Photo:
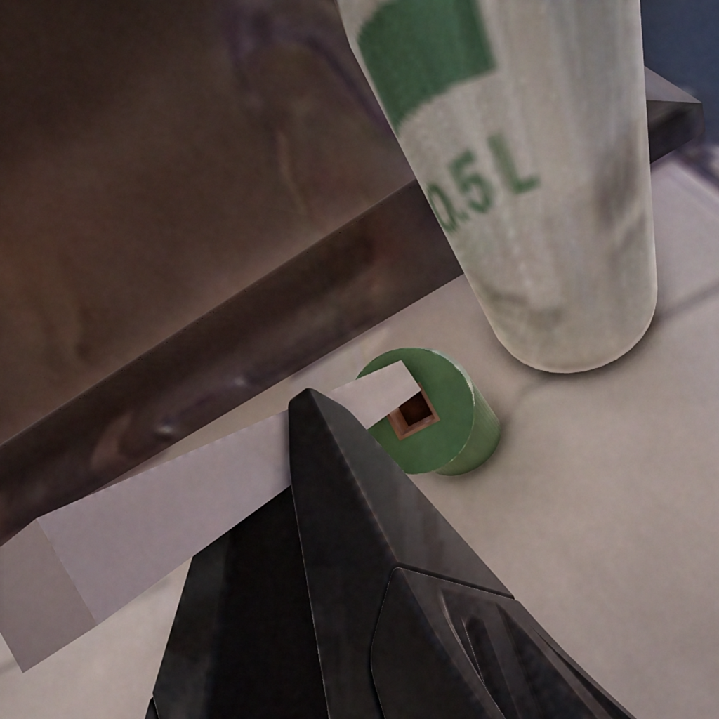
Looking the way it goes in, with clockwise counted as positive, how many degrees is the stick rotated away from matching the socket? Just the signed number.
-6
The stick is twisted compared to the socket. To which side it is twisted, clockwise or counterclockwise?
Counterclockwise
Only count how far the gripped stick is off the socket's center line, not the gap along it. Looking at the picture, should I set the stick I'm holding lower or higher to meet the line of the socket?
lower
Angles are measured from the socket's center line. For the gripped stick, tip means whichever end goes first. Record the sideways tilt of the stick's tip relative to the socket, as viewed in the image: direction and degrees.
Right, 8°
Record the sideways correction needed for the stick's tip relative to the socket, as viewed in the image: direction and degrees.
Left, 8°
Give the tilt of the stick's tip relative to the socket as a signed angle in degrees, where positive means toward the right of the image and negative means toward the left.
+8°
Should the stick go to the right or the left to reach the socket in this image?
The right
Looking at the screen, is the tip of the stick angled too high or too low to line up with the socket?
Too high
